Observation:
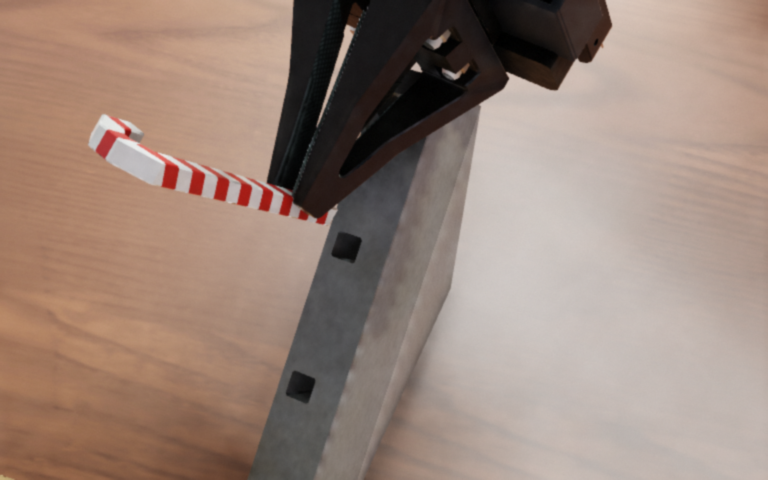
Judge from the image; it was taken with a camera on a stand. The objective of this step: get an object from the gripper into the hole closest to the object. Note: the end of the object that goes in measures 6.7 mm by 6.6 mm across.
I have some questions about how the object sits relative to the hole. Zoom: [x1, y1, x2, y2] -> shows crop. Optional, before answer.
[240, 150, 400, 310]
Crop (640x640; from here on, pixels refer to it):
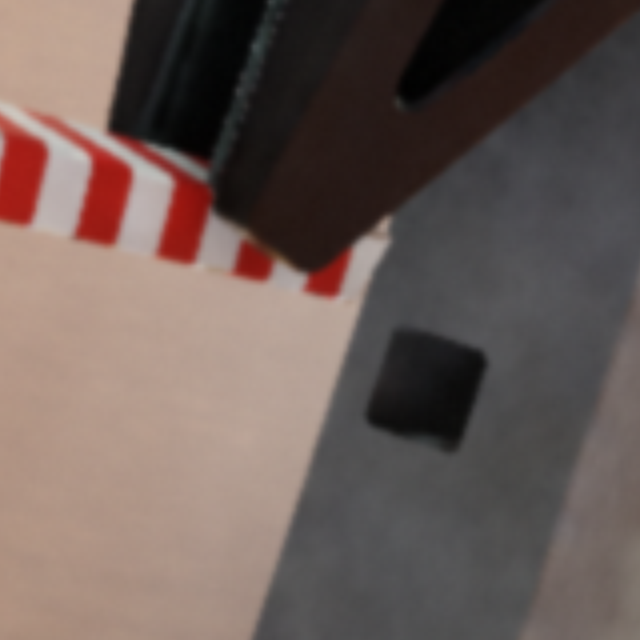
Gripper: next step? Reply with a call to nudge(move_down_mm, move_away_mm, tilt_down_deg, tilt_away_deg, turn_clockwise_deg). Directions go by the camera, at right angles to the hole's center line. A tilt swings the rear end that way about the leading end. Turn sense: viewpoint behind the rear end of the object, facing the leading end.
nudge(9.7, 0.5, 0, -6, -16)
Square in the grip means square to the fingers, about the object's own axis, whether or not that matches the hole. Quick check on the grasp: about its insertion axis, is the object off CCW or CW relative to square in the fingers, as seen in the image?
CW
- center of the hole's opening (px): (426, 388)
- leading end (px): (346, 250)
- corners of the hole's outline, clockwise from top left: (395, 321), (490, 354), (456, 456), (362, 423)
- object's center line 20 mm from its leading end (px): (218, 217)
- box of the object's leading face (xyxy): [296, 195, 396, 306]
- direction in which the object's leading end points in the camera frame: [0.44, 0.10, 0.89]
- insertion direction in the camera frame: [0.35, 0.08, 0.93]
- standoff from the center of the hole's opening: 23.9 mm
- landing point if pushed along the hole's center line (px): (457, 280)
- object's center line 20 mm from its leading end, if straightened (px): (241, 222)
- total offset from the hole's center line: 9.7 mm
